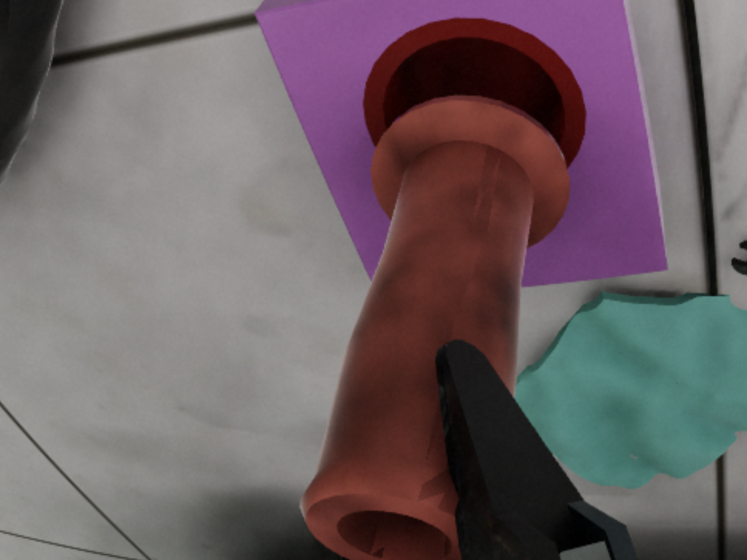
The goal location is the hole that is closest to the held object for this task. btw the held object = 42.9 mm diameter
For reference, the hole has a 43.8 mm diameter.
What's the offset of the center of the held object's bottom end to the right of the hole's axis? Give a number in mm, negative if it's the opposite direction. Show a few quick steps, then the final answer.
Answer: Leading end at (470,176), hole at (473,118)
Gap along the axis ≈ 22.1 mm
Pushed straight in, it lands at (482,120)
Its miss has a component of 9.1 px to the right
Scale that way ≈ 4.18 px/mm
Offset = 9.1 / 4.18 = 2.2 mm
=> 2.2
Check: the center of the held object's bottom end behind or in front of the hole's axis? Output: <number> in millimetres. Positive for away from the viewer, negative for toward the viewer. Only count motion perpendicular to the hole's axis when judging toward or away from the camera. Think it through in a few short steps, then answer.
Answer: Leading end at (470,176), hole at (473,118)
Gap along the axis ≈ 22.1 mm
Pushed straight in, it lands at (482,120)
Its miss has a component of 0.2 px away from the viewer
Scale that way ≈ 3.44 px/mm
Offset = 0.2 / 3.44 = 0.1 mm
=> 0.1
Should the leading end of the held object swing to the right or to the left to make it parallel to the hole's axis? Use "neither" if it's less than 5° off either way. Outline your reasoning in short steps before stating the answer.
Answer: Leading end at (470,176)
50 mm back along its center line: (433,354)
If it were straight, that would be at (435,355)
The difference has a component of 2.2 px to the left
At about 5.86 px/mm, that's 2.2 / 5.86 = 0.4 mm
Its rear end leans asin(0.4 / 50) = 0° that way
=> neither
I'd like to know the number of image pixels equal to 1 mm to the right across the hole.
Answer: 4.2
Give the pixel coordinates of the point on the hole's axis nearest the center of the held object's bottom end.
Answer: (461,174)
